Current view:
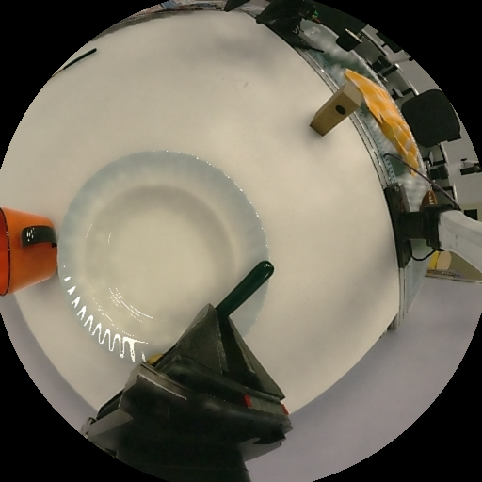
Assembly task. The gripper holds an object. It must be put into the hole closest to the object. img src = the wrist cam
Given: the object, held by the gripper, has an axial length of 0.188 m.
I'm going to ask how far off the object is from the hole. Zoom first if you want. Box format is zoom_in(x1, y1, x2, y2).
zoom_in(150, 90, 440, 380)
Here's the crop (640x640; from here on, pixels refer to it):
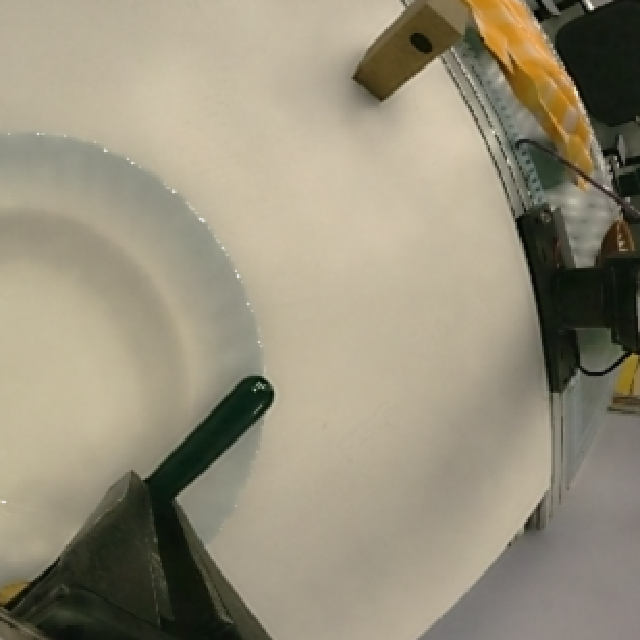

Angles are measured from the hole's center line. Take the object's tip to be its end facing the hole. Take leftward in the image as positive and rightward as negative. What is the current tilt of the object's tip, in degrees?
-15°

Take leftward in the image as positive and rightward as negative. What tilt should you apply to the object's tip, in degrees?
15°

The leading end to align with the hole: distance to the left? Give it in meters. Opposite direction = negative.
-0.0004

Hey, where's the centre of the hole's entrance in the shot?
[421, 43]

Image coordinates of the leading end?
[268, 381]

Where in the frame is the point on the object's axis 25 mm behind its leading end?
[217, 433]

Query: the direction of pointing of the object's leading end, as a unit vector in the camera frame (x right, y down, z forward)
[0.70, -0.71, 0.05]

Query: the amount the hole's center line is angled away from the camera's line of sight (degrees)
30

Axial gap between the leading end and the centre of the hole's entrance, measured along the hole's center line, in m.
Hard to tell from this far: roughly 0.1940 to 0.2210 m. A closer look would settle it.

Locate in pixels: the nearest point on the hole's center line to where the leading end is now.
[269, 381]

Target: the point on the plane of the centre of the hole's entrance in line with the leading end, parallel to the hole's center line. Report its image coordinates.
[421, 43]
